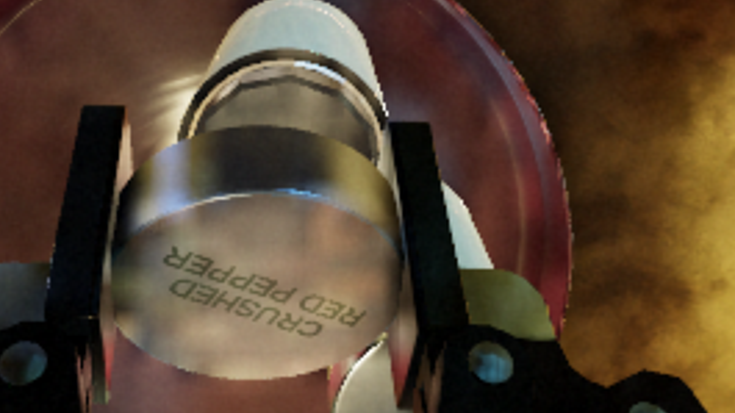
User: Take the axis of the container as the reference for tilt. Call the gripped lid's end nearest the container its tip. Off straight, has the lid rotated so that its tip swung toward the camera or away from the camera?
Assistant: Toward the camera
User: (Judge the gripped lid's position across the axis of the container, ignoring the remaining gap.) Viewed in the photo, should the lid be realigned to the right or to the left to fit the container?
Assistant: Right
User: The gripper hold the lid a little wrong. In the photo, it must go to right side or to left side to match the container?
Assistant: Right side
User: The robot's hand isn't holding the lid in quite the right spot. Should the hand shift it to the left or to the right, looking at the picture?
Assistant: It should shift it to the right.
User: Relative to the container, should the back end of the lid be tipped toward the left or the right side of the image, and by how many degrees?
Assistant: Toward the left side, 6 degrees
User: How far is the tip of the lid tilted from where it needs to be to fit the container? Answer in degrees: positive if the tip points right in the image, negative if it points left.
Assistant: -6°
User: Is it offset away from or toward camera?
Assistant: Toward
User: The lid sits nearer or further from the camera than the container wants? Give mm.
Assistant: Nearer, 1.4 mm.
